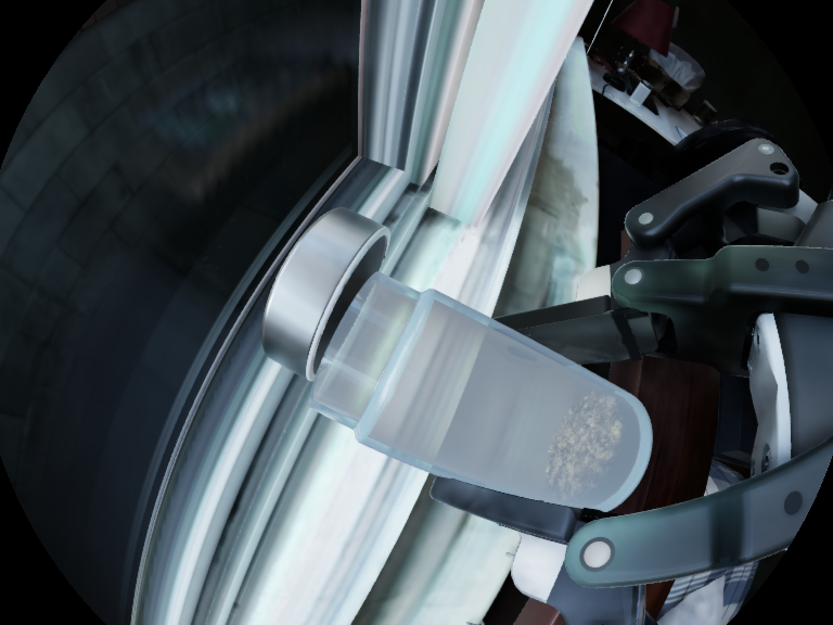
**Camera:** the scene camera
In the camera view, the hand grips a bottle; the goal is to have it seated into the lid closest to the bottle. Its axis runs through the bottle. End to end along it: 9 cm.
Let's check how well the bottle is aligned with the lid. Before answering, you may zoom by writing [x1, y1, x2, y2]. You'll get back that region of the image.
[240, 125, 740, 625]
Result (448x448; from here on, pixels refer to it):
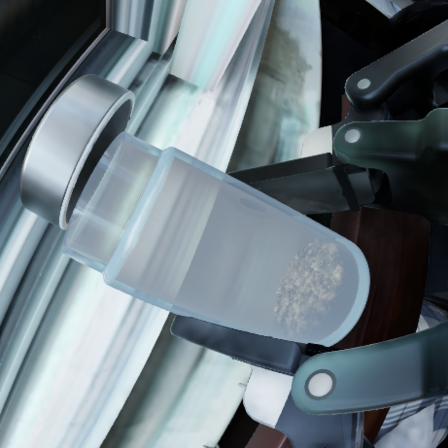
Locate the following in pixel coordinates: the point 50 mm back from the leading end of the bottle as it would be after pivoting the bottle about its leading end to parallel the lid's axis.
[245, 263]
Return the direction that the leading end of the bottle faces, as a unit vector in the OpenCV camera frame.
[-0.90, -0.44, -0.03]
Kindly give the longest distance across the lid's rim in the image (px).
139 px
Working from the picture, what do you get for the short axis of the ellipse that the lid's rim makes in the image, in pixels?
24 px
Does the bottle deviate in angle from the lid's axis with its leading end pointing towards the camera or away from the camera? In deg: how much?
Away, 1 degree
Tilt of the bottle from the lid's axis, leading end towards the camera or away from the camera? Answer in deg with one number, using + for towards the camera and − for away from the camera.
-1
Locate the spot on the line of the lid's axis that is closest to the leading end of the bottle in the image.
[108, 166]
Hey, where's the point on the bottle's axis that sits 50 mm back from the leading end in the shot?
[246, 263]
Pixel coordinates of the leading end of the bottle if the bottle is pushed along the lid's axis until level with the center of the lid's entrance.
[86, 188]
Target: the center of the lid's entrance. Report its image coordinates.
[100, 162]
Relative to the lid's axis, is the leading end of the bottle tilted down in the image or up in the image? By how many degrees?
0 degrees
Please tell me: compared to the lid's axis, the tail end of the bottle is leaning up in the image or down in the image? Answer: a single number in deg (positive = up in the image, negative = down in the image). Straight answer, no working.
0
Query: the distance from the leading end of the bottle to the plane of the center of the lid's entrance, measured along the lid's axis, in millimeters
2.8 mm
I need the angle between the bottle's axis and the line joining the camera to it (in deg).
82 degrees
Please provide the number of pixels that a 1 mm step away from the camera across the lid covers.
0.6
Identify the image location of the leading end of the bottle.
[94, 193]
